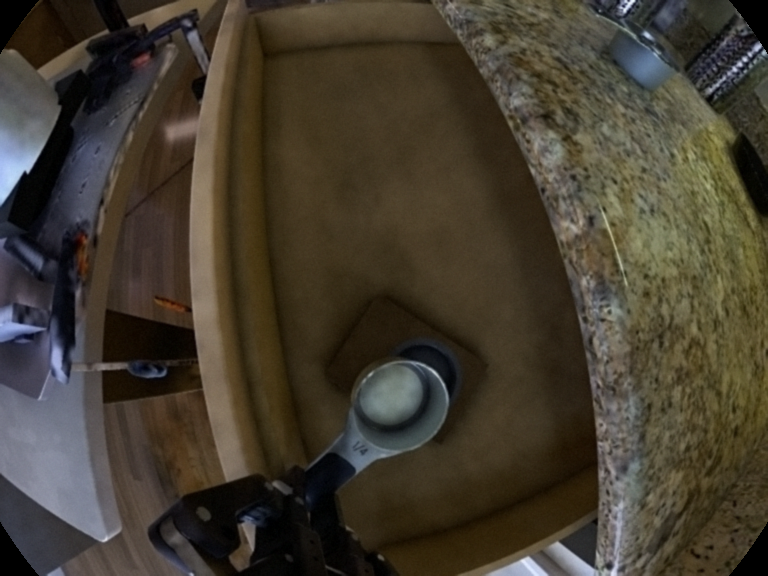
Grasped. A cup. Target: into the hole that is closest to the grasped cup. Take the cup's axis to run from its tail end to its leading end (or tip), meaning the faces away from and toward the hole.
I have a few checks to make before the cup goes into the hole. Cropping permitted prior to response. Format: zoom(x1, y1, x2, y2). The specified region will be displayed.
zoom(270, 280, 510, 520)
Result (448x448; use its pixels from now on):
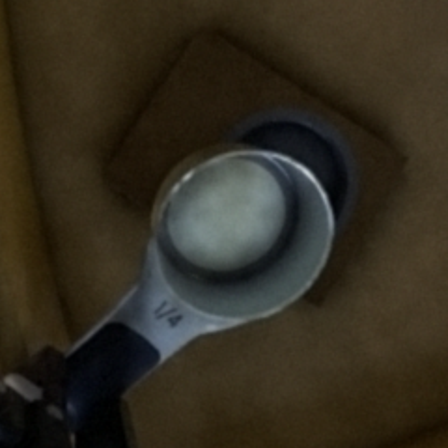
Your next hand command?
Tilt the cup's tail end 7 degrees left and 11 degrees toward the top of the picture, pivoting on its leading end. Shift the cup 29.5 mm right and 7.2 mm toward the top of the picture. Then guide it straight in.
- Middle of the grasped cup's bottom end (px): (227, 215)
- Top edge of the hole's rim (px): (284, 119)
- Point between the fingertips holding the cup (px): (68, 391)
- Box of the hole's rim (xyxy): [218, 119, 347, 249]
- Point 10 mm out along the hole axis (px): (290, 186)
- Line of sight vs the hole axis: 13 degrees
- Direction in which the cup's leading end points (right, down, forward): [-0.21, 0.01, 0.98]
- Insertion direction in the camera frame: [-0.09, 0.21, 0.97]
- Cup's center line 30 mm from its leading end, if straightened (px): (238, 228)
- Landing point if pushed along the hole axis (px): (216, 203)
